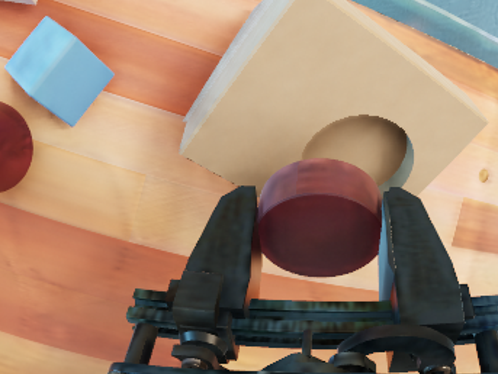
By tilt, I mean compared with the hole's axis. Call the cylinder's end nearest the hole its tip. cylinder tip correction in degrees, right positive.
-8

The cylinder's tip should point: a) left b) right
a

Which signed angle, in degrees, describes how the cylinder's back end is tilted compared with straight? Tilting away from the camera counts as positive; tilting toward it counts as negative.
+3°

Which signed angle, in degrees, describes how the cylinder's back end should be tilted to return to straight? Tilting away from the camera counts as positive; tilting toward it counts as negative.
-3°

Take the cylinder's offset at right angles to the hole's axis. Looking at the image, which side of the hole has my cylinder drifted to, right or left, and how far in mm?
Left, 15 mm
